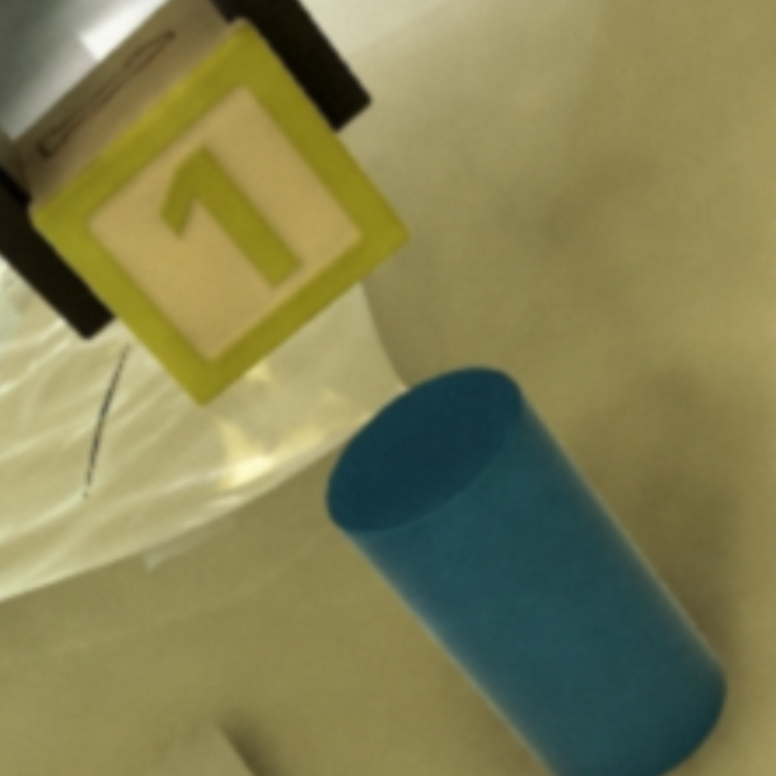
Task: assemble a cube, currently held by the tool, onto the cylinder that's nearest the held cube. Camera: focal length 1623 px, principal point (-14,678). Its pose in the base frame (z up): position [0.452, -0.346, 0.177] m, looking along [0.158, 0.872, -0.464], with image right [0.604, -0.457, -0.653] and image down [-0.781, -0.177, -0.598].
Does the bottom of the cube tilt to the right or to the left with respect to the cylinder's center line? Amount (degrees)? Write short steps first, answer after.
Bottom at (276,283)
30 mm back along its center line: (115,90)
If it were straight, that would be at (120,88)
The difference has a component of 4.3 px to the left
At about 9.5 px/mm, that's 4.3 / 9.5 = 0.5 mm
Its rear end leans asin(0.5 / 30) = 1° that way, so its bottom points to the right
Answer: Right, 1°
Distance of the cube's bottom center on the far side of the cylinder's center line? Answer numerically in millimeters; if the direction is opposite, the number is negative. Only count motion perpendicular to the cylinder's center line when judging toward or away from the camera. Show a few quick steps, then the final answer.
Bottom at (276,283), cylinder at (417,447)
Gap along the axis ≈ 33.6 mm
Pushed straight on, it lands at (426,470)
Its miss has a component of 23.3 px nearer to the camera
Scale that way ≈ 4.15 px/mm
Offset = 23.3 / 4.15 = 5.6 mm
Answer: -5.6
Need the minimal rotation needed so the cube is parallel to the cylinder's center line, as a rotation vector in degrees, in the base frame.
[2, 0, 0]
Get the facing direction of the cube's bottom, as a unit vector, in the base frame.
[0.00, -0.03, -1.00]
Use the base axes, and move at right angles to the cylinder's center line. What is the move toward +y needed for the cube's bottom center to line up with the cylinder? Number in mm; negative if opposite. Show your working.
Move to the right ≈ 0.9 mm, along [0.88, -0.48, 0.00]
Move further from the camera ≈ 5.6 mm, along [0.48, 0.88, 0.00]
y: 0.9 × -0.48 + 5.6 × 0.88 = 4.5 mm
Answer: 4.5
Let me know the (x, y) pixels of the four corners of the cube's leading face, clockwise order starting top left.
(159,320), (343,163), (417,238), (203,414)
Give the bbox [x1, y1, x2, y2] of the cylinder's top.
[323, 365, 520, 533]
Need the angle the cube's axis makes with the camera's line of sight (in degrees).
67°
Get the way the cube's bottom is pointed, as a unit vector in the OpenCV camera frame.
[0.67, 0.60, 0.44]
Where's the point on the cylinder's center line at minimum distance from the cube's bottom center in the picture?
(270,263)
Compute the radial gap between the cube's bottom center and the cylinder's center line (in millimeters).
5.7 mm
